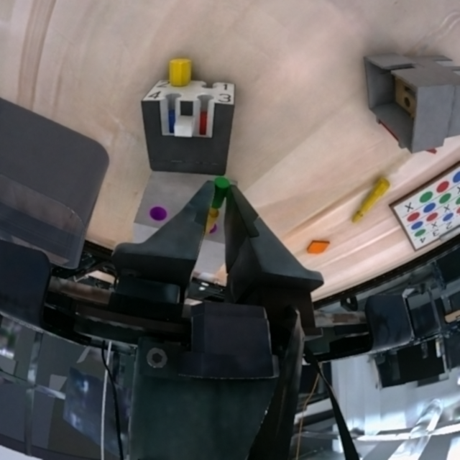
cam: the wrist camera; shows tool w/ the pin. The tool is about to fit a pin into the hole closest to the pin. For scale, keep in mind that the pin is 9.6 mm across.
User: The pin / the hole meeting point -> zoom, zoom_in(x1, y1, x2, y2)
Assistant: zoom_in(150, 170, 250, 270)
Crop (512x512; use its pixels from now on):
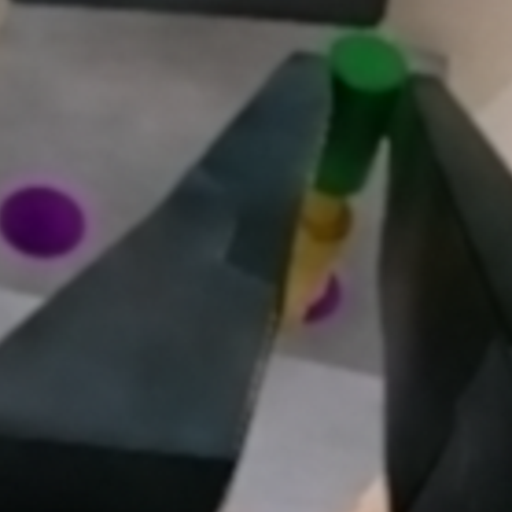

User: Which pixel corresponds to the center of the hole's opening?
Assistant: (298, 284)

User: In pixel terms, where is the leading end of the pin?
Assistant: (283, 328)

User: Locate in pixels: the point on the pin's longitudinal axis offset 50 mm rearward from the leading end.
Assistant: (357, 94)

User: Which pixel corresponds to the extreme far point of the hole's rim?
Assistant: (313, 257)

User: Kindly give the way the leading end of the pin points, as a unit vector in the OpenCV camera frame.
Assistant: [-0.25, 0.56, 0.79]

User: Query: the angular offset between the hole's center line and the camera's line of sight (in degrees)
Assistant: 38°

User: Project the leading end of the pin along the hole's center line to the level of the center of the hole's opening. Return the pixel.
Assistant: (282, 331)

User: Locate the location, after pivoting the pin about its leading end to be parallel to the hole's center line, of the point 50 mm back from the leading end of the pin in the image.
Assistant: (403, 110)

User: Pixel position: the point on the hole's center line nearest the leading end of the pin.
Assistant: (299, 281)

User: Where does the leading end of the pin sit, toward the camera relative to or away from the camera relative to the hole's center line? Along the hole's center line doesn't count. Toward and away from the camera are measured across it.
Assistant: Toward

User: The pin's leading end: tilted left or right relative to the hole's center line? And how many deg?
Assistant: Right, 7°
